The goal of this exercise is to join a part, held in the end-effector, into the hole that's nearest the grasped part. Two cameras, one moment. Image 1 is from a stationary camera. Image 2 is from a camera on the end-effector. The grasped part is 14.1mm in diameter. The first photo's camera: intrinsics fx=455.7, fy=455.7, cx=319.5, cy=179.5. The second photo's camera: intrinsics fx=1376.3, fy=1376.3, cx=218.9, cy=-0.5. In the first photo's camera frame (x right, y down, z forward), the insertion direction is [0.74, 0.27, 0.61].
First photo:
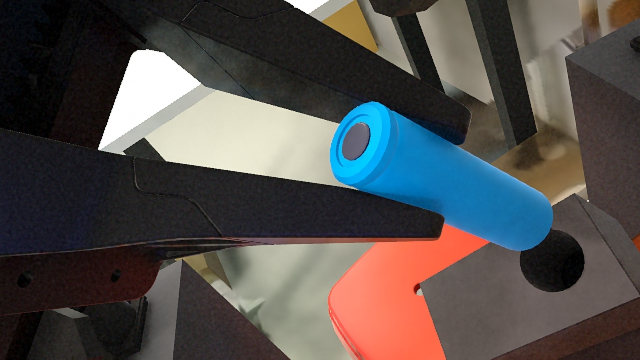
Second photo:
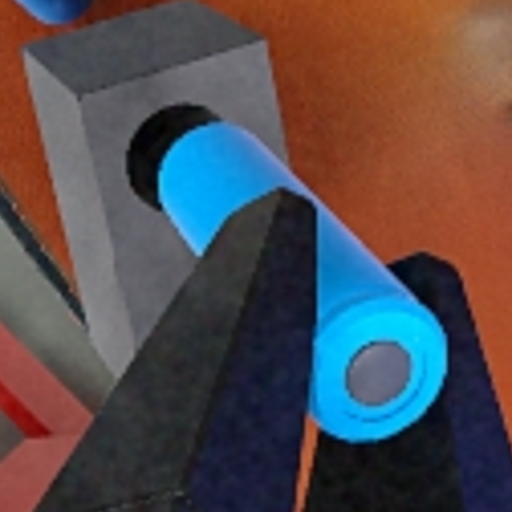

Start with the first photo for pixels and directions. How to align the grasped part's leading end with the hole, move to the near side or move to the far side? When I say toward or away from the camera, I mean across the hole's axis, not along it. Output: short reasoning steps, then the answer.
The first photo: leading end at [522, 219], hole at [550, 260]
The second photo: leading end at [212, 175], hole at [180, 158]
Let g be the gap along the axis, d the offset away from the first photo's camera, and s the offset downward in the first photo
s ≈ -6.2 mm
In the first photo it looks 7.8 mm out along the axis: 0.41 g + 0.91 d + 0.05 s = 7.8
In the second photo it looks -0.9 mm across the axis (down is positive): 1.0 d - 0.04 s = -0.9
Solving: g = 22.3 mm, d = -1.1 mm
=> Far side
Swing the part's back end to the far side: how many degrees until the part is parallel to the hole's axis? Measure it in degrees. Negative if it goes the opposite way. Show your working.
If it were straight, the part would be seen about 28° from end-on
It's seen about 33° from end-on
Its back end leans 33 - 28 = 5° to the far side, so its leading end points to the near side
=> -5
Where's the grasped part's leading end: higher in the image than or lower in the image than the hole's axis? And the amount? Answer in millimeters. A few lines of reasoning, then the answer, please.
Leading end at [522, 219], hole at [550, 260]
Gap along the axis ≈ 22.5 mm
Pushed straight in, it lands at [565, 239]
Its miss has a component of 24.7 px toward the top of the picture
Scale that way ≈ 3.98 px/mm
Offset = 24.7 / 3.98 = 6.2 mm
=> Higher, 6.2 mm
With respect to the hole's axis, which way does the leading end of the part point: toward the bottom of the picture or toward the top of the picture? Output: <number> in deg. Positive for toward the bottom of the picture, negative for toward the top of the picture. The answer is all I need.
0
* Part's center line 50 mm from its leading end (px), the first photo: [354, 140]
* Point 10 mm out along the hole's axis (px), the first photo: [532, 253]
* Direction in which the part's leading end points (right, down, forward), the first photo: [0.78, 0.30, 0.54]
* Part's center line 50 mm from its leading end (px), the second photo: [380, 375]
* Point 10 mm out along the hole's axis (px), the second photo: [206, 179]
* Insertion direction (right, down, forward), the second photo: [-0.36, -0.18, 0.91]
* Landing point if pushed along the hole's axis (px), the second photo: [153, 127]
